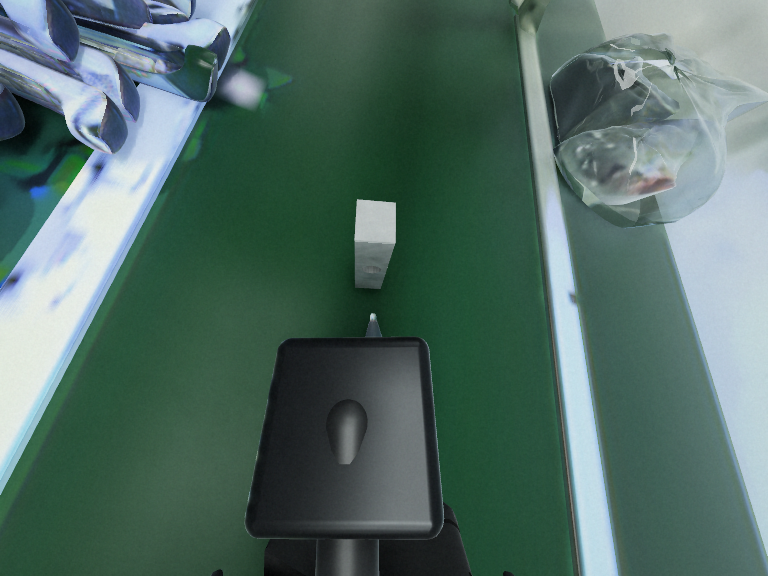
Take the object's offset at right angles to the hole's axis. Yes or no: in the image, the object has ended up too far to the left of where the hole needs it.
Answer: No

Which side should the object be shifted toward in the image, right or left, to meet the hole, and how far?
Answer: Left, 2 mm

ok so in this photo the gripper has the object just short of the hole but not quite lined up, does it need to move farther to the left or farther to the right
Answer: farther to the left

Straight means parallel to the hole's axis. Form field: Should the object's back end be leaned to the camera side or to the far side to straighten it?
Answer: The back end should be leaned 9° to the camera side.

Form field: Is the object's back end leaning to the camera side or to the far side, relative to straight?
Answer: The back end leans 9° to the far side.

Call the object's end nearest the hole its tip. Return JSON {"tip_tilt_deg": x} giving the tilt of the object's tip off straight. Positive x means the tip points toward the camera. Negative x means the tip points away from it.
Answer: {"tip_tilt_deg": 9}
